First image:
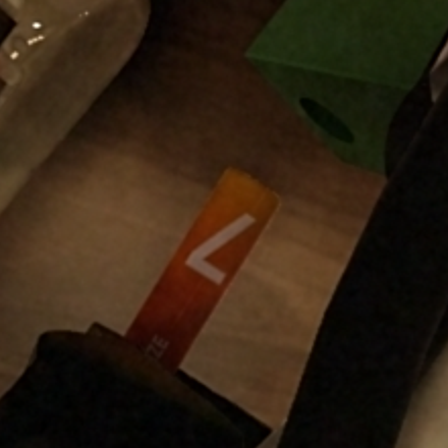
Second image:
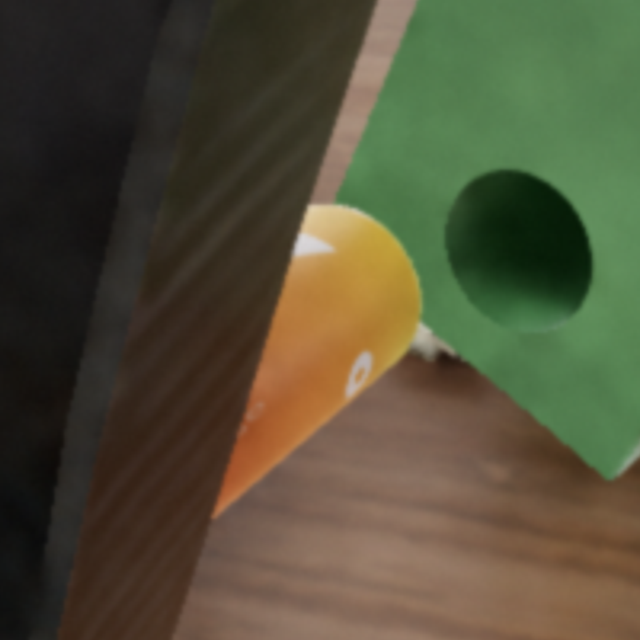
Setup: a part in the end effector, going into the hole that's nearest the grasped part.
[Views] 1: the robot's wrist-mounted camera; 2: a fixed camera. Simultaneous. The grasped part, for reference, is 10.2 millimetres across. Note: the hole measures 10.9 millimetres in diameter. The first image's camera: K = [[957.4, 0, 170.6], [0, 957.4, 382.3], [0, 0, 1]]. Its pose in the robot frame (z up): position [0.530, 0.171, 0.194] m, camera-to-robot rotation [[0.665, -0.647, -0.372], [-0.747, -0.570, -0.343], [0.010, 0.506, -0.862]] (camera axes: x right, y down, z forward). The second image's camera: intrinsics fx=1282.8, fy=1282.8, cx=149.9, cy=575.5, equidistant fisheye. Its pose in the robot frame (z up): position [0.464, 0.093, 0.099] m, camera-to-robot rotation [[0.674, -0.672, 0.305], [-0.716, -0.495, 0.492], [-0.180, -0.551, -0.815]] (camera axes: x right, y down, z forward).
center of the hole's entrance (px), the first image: x=326, y=120
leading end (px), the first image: x=255, y=183
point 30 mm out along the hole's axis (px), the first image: x=208, y=270
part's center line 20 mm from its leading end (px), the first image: x=188, y=292
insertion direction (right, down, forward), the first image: [0.62, -0.78, -0.05]
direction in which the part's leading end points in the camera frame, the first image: [0.53, -0.84, -0.12]
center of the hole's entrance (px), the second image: x=516, y=252
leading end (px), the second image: x=345, y=286
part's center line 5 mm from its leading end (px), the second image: x=299, y=319
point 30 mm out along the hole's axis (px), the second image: x=205, y=418
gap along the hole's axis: 14.9 mm
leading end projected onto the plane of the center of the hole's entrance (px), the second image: x=480, y=222
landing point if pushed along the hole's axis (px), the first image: x=315, y=107

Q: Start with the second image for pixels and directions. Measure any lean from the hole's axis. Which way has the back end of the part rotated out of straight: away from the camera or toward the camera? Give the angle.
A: Toward the camera, 4.0°

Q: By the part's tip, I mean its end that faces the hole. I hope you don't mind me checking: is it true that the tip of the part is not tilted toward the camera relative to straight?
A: Yes

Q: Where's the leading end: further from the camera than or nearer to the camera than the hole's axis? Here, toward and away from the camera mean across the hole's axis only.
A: further

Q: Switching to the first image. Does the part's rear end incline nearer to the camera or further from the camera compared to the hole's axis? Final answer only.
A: further
